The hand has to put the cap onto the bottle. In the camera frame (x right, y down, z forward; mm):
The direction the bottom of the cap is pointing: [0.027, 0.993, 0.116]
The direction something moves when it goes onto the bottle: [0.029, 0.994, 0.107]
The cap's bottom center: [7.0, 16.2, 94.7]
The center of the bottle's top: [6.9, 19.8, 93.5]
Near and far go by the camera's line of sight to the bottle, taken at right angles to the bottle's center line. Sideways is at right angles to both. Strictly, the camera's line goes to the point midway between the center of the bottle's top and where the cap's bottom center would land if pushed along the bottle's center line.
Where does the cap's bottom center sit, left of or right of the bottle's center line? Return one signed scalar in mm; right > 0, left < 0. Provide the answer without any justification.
0

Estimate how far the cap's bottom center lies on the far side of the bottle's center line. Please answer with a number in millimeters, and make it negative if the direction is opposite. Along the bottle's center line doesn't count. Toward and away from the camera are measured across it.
2

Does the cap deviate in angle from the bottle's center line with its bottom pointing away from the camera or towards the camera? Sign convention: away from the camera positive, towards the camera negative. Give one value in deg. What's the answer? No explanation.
0.5
